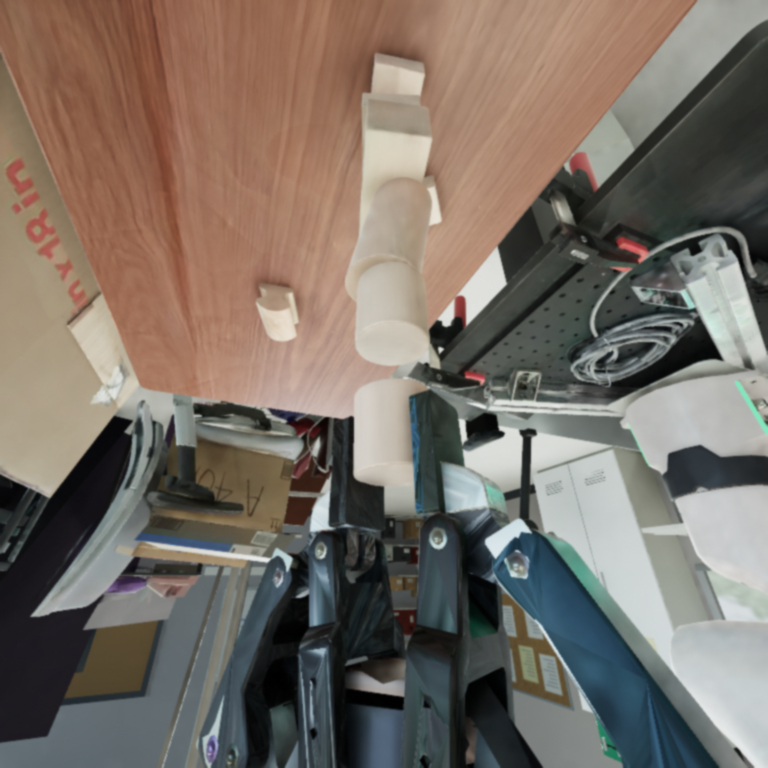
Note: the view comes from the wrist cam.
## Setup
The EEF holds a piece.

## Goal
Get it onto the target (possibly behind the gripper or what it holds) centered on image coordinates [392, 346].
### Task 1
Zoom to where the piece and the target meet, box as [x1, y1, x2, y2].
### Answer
[250, 290, 510, 550]
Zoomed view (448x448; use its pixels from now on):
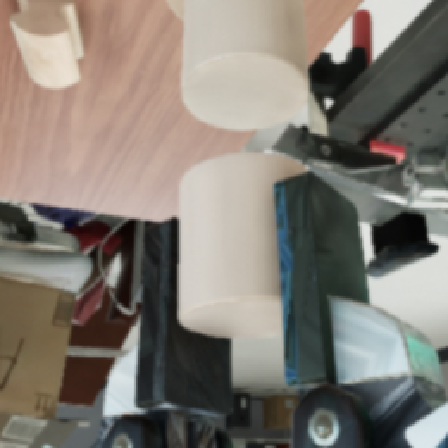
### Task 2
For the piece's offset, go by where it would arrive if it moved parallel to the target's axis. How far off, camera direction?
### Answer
7.0 mm too far from the camera.
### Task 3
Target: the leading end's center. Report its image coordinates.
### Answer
(246, 184)
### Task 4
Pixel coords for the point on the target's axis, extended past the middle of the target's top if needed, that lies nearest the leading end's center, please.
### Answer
(247, 168)
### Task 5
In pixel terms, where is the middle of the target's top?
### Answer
(245, 97)
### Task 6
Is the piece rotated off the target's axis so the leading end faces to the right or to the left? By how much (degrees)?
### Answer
1° left
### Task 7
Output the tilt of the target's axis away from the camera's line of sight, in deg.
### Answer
55
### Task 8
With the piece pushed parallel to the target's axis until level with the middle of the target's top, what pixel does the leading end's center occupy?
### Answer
(244, 114)
